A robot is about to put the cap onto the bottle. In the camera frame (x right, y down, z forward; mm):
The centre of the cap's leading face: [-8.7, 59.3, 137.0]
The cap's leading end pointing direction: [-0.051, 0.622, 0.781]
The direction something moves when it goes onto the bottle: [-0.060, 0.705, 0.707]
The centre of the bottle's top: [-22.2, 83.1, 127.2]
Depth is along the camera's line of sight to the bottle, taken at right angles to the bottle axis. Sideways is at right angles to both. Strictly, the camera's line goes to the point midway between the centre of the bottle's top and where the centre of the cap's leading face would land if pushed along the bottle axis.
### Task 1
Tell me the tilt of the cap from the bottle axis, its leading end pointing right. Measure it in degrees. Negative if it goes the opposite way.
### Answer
+1

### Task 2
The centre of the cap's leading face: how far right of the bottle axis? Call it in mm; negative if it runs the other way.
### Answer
+16.4

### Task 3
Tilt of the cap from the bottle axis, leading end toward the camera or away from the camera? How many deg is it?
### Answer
away, 6°

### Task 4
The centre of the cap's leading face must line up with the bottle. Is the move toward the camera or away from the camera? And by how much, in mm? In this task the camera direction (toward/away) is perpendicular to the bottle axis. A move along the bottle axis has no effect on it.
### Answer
toward, 21.5 mm
